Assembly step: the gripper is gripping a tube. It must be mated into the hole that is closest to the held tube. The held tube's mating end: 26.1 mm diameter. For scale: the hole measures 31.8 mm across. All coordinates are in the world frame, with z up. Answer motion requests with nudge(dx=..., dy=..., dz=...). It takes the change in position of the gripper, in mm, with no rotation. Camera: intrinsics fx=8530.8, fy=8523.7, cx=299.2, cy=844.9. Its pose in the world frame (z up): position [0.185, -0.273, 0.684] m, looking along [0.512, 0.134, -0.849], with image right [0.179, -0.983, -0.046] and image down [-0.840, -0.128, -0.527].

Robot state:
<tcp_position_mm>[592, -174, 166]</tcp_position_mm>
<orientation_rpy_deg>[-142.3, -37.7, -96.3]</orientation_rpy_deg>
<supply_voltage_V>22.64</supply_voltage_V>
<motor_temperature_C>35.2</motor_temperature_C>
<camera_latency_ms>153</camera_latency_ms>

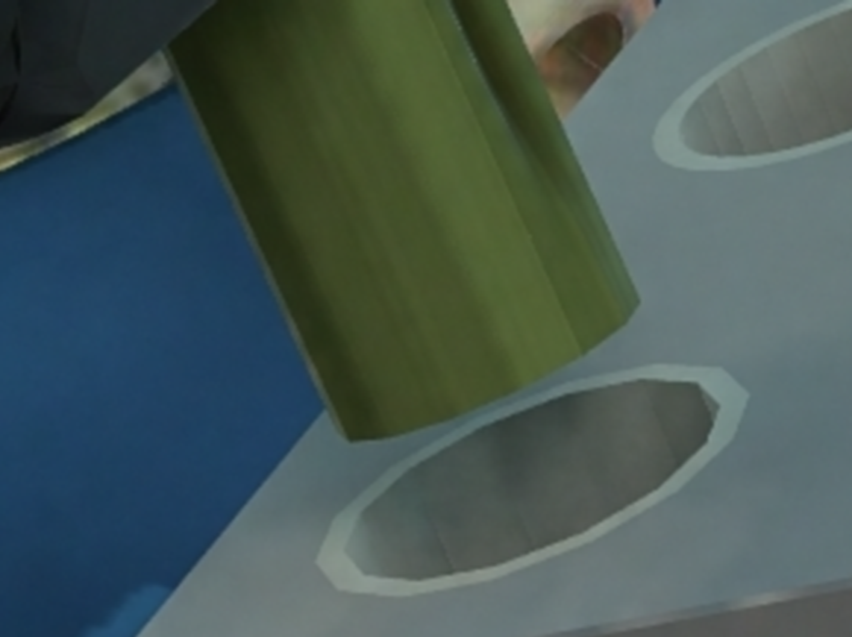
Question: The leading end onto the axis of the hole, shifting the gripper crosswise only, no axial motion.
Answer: nudge(dx=0, dy=0, dz=0)
